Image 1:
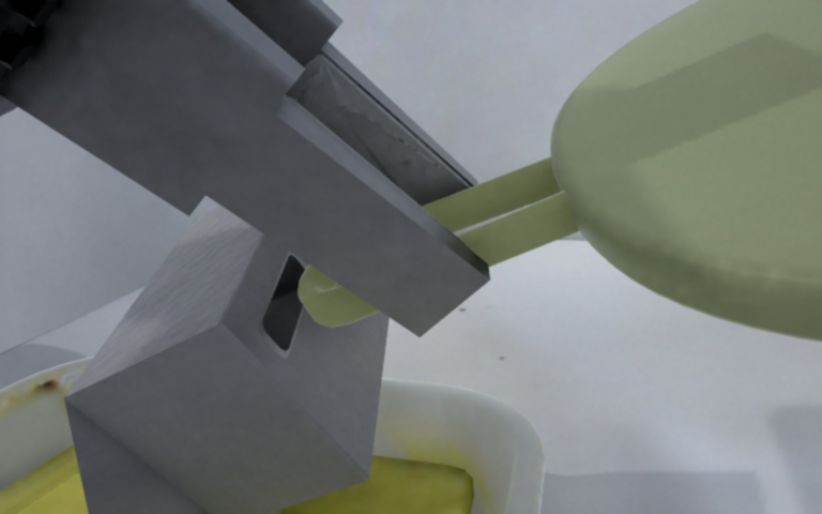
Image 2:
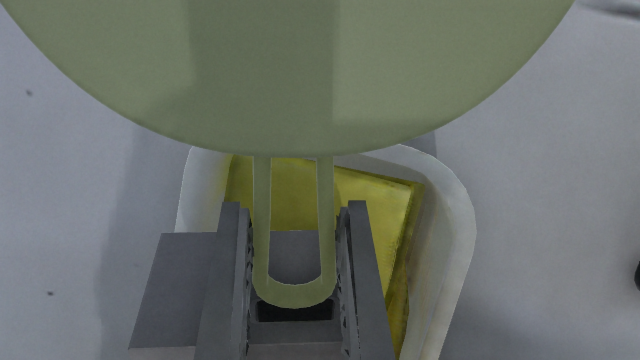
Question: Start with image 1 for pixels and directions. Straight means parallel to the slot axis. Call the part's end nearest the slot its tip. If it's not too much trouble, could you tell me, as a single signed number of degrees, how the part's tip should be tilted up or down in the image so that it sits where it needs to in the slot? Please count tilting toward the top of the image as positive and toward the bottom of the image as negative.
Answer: -3.3°
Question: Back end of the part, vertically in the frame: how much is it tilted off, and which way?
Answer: 3.3°, down
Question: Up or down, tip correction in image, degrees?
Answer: Down 3.3°
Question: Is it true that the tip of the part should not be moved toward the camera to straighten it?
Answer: Yes
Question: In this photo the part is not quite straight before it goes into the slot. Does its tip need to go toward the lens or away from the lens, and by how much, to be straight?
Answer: Away from the lens, 2.4°
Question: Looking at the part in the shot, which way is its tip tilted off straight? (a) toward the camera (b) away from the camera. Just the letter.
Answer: a
